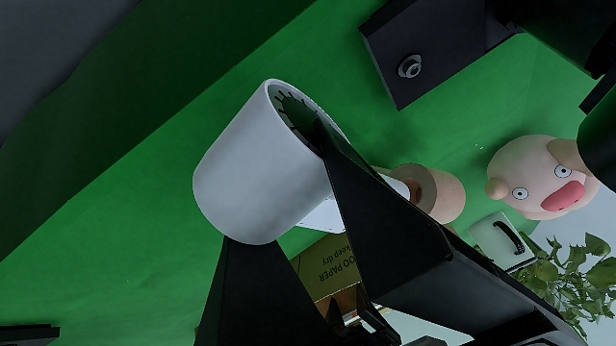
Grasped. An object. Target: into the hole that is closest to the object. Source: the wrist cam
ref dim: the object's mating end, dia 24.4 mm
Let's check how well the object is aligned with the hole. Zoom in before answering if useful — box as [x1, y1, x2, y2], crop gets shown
[370, 150, 470, 250]
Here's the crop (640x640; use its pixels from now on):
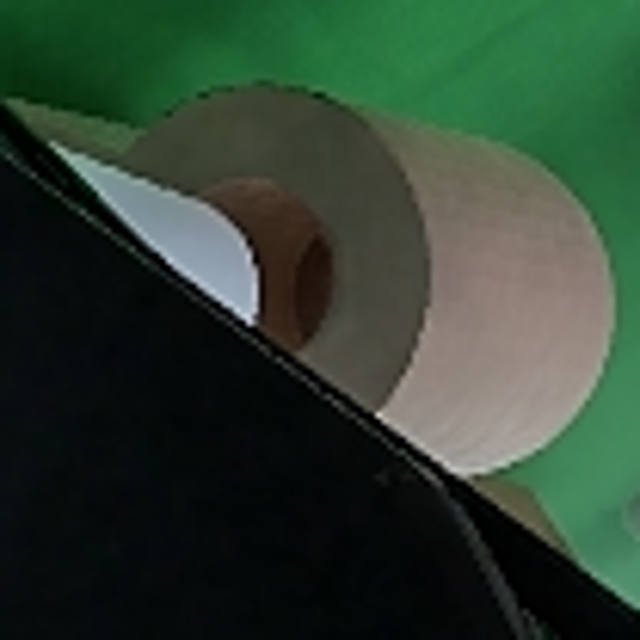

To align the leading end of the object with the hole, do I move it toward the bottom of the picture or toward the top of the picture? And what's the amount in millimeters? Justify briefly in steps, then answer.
Leading end at [164, 295], hole at [241, 275]
Gap along the axis ≈ 15.8 mm
Pushed straight in, it lands at [233, 304]
Its miss has a component of 29.6 px toward the bottom of the picture
Scale that way ≈ 7.8 px/mm
Offset = 29.6 / 7.8 = 3.8 mm
Final answer: up, 3.8 mm

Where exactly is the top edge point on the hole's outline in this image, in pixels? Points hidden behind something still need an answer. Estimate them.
[253, 178]

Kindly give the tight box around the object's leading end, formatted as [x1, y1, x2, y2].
[73, 199, 262, 394]

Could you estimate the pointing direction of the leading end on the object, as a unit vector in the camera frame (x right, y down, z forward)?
[0.63, 0.18, 0.75]
